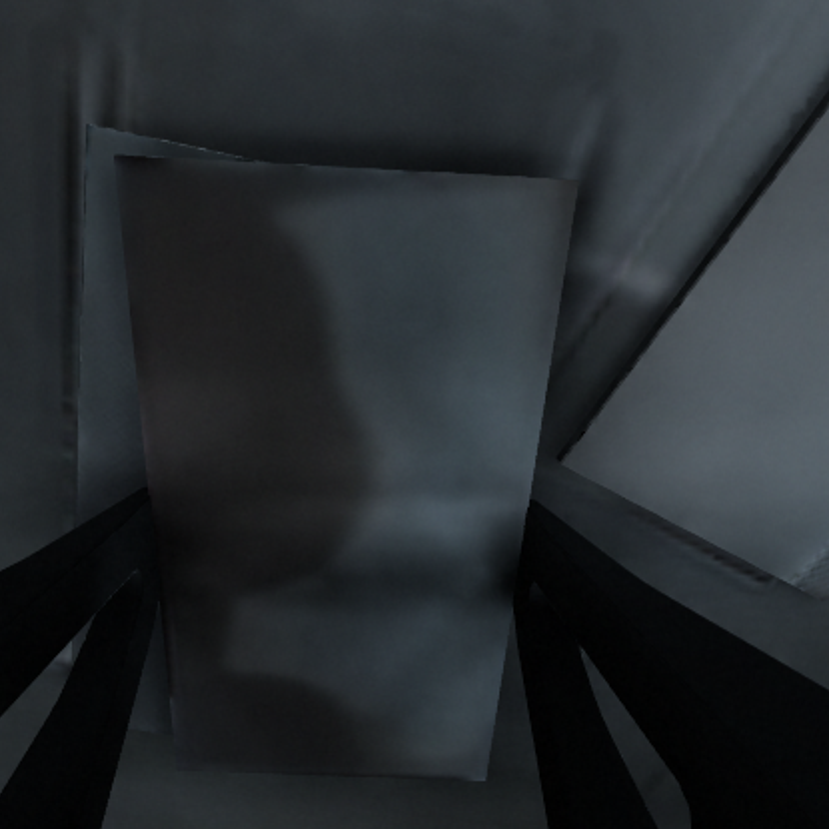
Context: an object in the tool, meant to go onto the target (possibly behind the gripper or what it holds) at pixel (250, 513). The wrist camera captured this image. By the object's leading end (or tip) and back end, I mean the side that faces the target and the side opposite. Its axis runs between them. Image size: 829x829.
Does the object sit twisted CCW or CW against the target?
It sits twisted 9.2° CCW.

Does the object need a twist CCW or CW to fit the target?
It needs a 9.2° twist CW.

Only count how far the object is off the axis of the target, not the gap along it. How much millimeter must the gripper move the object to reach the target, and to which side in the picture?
15.6 mm to the left

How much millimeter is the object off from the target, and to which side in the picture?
15.6 mm to the right
